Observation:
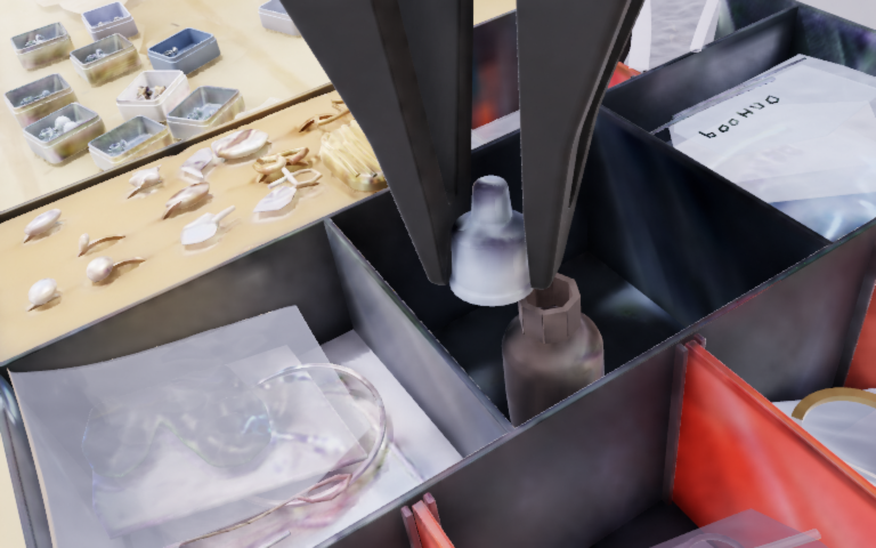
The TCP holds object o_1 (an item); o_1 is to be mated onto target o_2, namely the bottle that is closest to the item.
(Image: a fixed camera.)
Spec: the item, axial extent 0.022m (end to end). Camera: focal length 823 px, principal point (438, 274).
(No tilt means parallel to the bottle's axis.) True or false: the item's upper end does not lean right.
false
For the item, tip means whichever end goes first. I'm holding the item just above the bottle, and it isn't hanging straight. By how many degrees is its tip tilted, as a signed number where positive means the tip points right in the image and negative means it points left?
-4°
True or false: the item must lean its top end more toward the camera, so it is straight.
True
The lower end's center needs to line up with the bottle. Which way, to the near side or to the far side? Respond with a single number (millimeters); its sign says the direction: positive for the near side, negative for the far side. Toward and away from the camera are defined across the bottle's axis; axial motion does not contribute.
-2.8
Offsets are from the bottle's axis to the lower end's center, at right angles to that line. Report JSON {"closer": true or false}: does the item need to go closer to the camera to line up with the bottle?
{"closer": false}
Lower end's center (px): (491, 283)
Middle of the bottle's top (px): (548, 292)
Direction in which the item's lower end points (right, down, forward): [0.05, 0.86, 0.51]
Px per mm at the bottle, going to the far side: 3.4
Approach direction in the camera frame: [0.13, 0.74, 0.66]
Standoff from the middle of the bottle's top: 6.4 mm
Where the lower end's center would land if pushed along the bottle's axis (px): (494, 307)
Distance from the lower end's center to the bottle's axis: 11.3 mm
